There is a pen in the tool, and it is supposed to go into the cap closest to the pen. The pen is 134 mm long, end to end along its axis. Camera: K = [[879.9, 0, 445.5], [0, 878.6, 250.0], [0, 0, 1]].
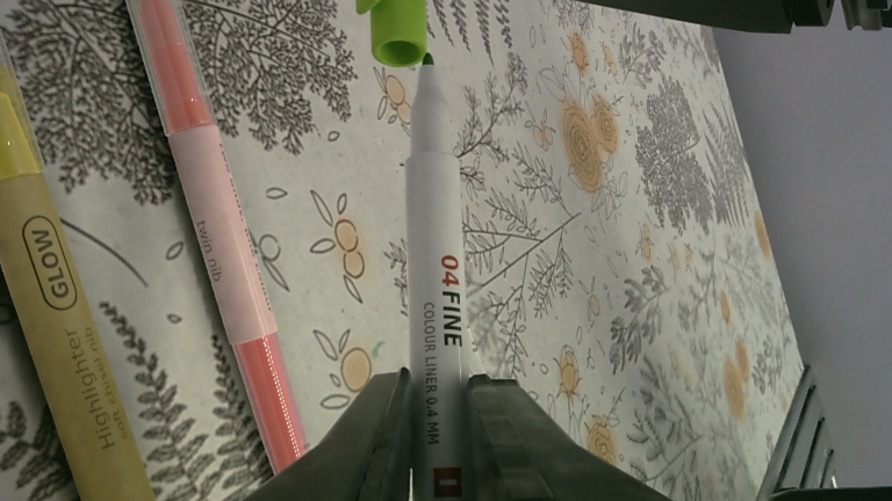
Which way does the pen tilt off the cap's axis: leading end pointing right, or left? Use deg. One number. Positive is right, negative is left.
0
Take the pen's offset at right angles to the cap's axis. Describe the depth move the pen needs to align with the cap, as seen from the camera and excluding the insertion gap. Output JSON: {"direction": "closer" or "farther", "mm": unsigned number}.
{"direction": "farther", "mm": 3}
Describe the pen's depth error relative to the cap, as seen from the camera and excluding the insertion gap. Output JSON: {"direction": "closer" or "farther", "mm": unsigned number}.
{"direction": "closer", "mm": 3}
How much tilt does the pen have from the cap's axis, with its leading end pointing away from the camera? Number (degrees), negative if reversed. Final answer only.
0
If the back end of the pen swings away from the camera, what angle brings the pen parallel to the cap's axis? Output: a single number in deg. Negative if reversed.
0
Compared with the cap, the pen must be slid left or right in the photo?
Left
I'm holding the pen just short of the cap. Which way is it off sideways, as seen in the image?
Right.
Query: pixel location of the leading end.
[427, 52]
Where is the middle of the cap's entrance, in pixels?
[399, 52]
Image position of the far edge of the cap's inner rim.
[399, 63]
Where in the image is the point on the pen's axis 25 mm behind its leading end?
[432, 169]
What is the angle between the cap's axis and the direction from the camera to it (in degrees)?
58
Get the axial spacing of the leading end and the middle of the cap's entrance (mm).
2
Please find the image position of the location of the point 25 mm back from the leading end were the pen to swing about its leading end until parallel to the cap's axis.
[431, 169]
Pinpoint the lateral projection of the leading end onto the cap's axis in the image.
[399, 61]
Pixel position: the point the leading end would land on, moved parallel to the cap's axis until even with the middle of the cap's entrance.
[427, 43]
